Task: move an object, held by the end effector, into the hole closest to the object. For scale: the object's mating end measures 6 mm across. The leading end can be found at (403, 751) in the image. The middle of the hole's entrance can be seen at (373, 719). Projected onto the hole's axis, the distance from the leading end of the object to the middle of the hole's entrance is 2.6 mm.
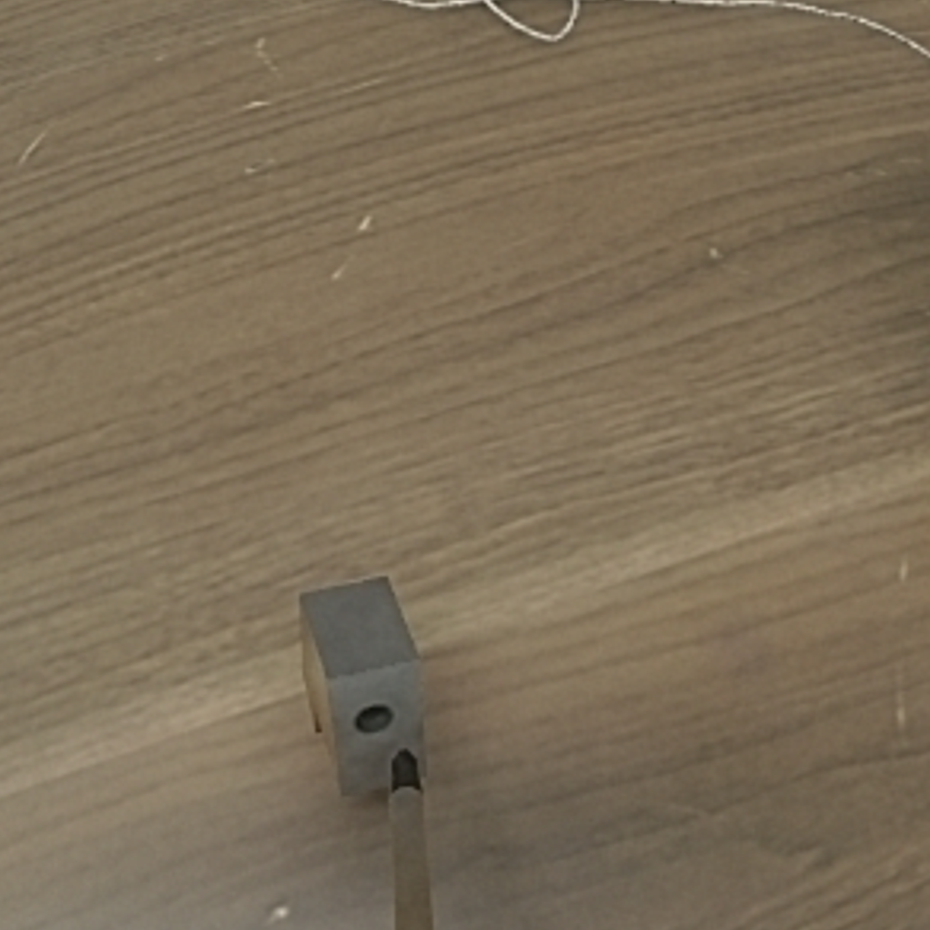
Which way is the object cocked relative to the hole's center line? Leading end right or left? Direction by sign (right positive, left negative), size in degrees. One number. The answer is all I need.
10

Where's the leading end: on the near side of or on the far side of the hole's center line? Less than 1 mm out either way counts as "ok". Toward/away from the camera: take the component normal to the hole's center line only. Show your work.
Leading end at (403, 751), hole at (373, 719)
Gap along the axis ≈ 2.6 mm
Pushed straight in, it lands at (400, 741)
Its miss has a component of 29.9 px to the far side
Scale that way ≈ 3.62 px/mm
Offset = 29.9 / 3.62 = 8.3 mm
Final answer: far side

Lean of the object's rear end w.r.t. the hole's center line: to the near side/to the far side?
near side

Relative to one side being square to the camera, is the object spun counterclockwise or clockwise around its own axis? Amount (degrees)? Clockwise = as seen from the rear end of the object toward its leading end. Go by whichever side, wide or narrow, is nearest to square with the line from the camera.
Unclear from this view: probably between 5 degrees clockwise and 28 degrees counterclockwise. A closer look or another angle would help.
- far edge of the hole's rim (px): (377, 730)
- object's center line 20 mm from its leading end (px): (407, 822)
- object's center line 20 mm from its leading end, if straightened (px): (433, 834)
